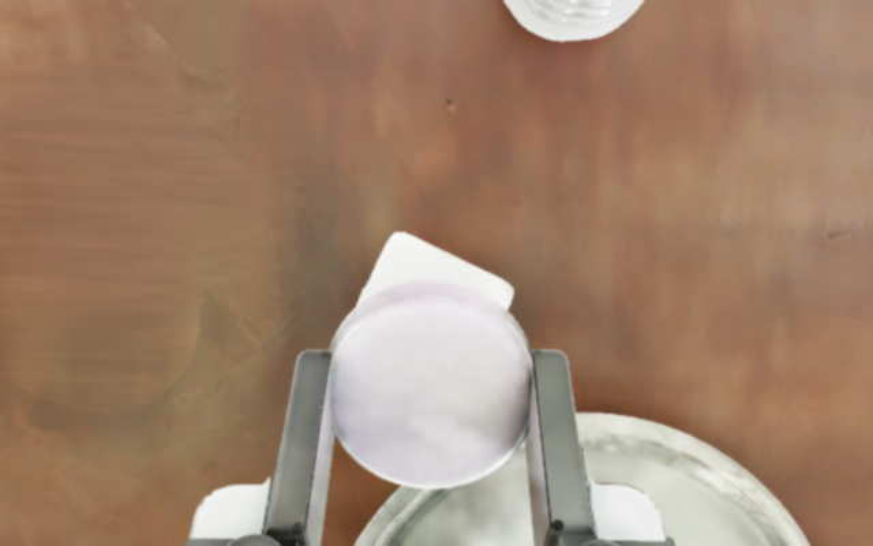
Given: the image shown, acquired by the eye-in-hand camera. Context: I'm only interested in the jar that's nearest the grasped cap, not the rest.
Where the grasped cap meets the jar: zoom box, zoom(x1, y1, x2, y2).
zoom(240, 186, 600, 546)
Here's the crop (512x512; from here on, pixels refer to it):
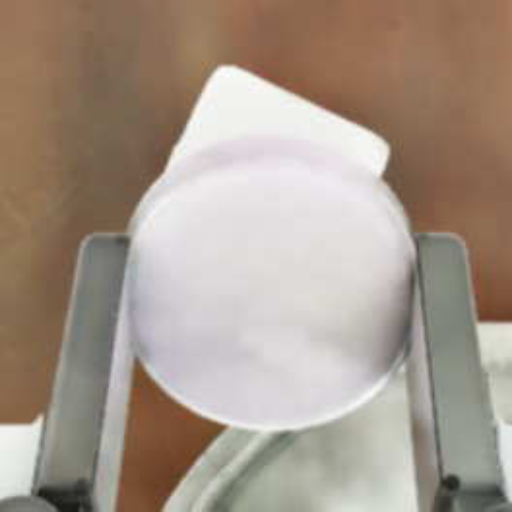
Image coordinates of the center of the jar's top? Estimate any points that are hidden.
(264, 200)
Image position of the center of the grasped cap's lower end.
(270, 271)
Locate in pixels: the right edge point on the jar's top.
(368, 200)
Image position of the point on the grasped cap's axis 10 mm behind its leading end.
(271, 301)
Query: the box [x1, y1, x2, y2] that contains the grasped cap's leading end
[123, 132, 416, 399]
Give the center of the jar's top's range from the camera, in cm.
18.1 cm
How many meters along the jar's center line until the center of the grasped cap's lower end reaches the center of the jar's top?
Unclear from nearly end-on: probably 0.0300 to 0.0490 m. A look from the side would help.
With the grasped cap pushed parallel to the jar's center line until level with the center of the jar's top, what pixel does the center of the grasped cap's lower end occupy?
(269, 242)
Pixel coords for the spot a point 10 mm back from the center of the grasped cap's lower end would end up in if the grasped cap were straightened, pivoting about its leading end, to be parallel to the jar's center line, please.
(271, 282)
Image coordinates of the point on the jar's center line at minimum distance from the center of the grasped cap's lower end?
(263, 219)
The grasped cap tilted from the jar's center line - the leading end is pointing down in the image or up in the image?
Up
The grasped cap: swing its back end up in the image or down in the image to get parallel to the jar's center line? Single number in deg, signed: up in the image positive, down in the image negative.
15.6
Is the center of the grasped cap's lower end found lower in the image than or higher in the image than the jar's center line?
Lower
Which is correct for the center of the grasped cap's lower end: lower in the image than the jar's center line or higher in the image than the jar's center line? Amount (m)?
0.0080 m lower
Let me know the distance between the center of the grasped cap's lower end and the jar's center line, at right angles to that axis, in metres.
0.0080
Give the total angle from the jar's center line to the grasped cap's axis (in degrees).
15.6
